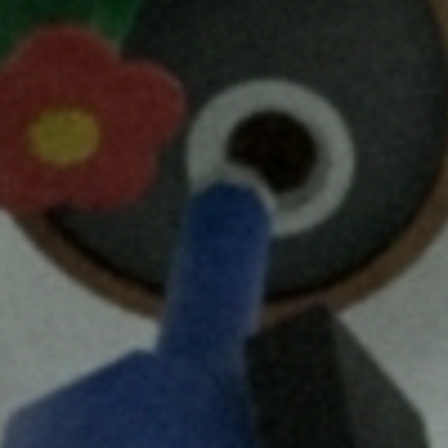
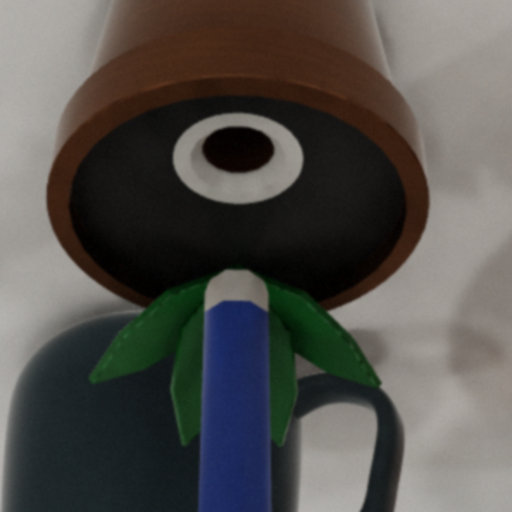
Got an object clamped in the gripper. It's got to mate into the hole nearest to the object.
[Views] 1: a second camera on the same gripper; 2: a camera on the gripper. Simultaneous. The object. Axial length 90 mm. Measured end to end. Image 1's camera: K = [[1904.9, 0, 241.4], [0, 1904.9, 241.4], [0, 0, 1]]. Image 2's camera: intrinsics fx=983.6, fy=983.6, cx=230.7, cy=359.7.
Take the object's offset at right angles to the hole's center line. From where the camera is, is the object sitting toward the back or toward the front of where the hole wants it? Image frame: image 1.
front

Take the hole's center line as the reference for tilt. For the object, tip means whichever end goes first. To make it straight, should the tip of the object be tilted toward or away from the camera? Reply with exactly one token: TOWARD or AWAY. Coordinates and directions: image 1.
AWAY

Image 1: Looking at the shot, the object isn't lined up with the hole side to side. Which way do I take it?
Right

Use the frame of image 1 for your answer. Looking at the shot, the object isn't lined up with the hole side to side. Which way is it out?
Left

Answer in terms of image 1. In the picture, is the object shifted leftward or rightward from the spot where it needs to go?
It's shifted leftward.

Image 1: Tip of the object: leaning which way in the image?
Left

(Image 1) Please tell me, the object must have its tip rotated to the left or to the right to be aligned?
To the right.
